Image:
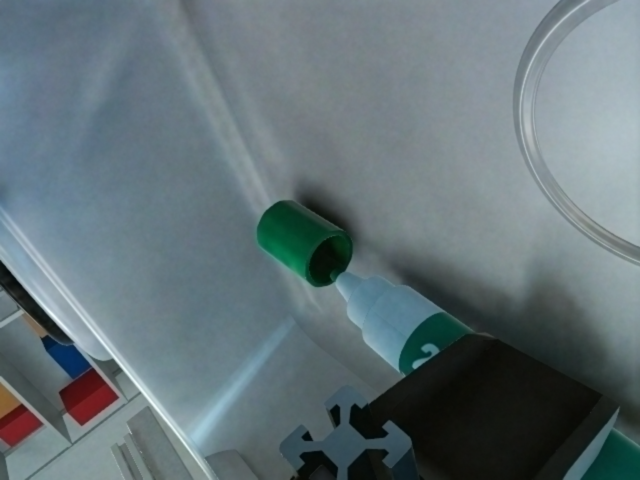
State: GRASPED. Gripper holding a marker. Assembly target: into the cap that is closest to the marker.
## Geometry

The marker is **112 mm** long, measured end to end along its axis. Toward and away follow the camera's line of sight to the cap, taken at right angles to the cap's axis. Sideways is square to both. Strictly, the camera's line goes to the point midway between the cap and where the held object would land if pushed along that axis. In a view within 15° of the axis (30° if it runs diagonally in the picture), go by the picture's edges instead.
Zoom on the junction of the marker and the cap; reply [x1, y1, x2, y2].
[290, 210, 430, 350]
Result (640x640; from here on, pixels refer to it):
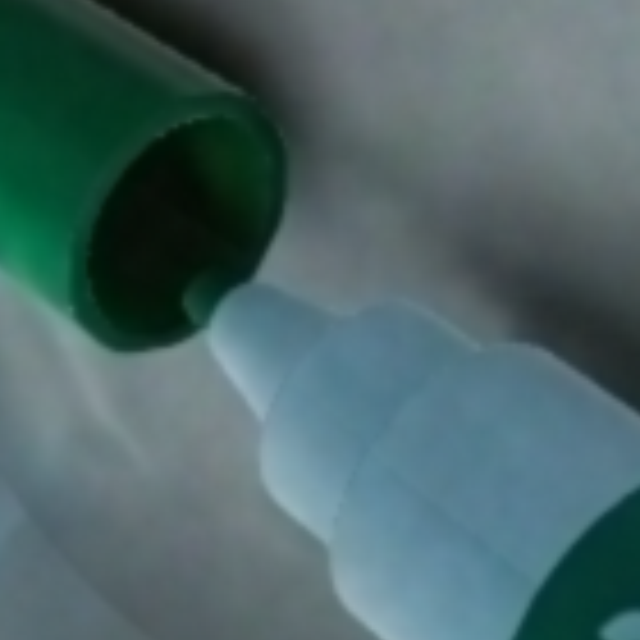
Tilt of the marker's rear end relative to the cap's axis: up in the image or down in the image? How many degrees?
down, 3°
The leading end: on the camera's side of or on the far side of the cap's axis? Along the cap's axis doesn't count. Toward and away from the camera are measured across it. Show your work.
Leading end at (202, 288), cap at (184, 227)
Gap along the axis ≈ 0.8 mm
Pushed straight in, it lands at (194, 283)
Its miss has a component of 39.1 px away from the camera
Scale that way ≈ 10.65 px/mm
Offset = 39.1 / 10.65 = 3.7 mm
So: far side
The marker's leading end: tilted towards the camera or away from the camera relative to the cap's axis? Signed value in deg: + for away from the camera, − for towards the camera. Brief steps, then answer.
If it were straight, the marker would be seen about 52° from end-on
It's seen about 50° from end-on
Its rear end leans 52 - 50 = 2° towards the camera, so its leading end points away from the camera
So: 2
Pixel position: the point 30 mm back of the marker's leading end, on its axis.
(560, 567)
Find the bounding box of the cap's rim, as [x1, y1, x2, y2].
[90, 117, 272, 333]
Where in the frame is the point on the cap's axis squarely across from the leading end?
(192, 233)
